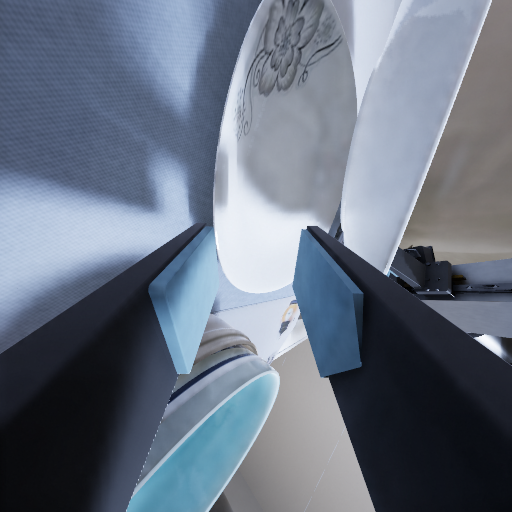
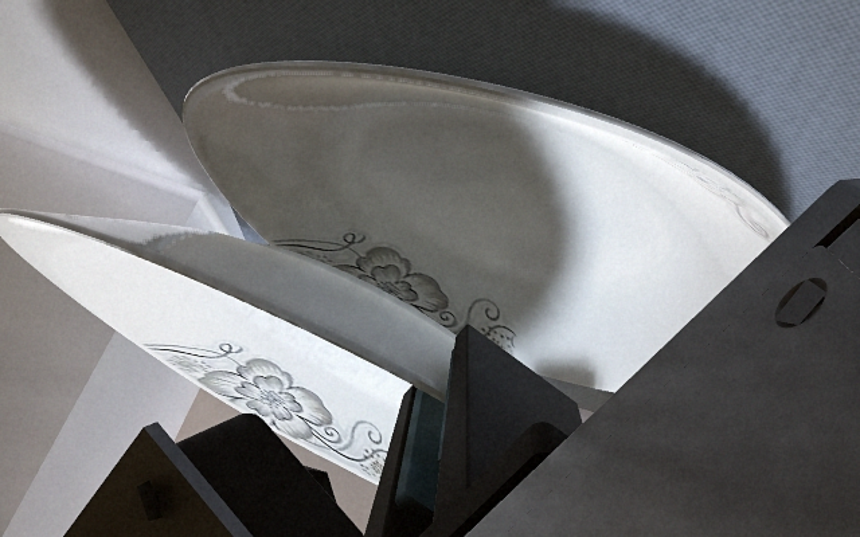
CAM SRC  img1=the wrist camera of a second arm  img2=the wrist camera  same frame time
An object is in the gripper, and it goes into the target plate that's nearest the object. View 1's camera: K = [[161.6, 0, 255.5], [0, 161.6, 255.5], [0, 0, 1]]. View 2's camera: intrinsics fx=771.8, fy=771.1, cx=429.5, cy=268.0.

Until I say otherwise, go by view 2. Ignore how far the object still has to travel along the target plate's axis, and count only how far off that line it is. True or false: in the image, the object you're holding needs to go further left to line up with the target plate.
False
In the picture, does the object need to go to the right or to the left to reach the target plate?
It needs to go to the right.
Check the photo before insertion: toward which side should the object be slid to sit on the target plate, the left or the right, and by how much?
The right, 29.1 mm
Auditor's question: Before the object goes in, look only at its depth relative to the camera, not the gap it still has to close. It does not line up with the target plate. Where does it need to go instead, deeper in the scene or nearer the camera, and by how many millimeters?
Nearer the camera, 6.3 mm
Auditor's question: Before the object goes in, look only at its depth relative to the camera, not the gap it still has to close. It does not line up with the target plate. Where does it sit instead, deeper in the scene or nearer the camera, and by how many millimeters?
Deeper in the scene, 6.3 mm
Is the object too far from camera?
Yes
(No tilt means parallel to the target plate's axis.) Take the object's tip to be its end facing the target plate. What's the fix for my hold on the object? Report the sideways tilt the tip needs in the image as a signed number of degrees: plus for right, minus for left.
-6°
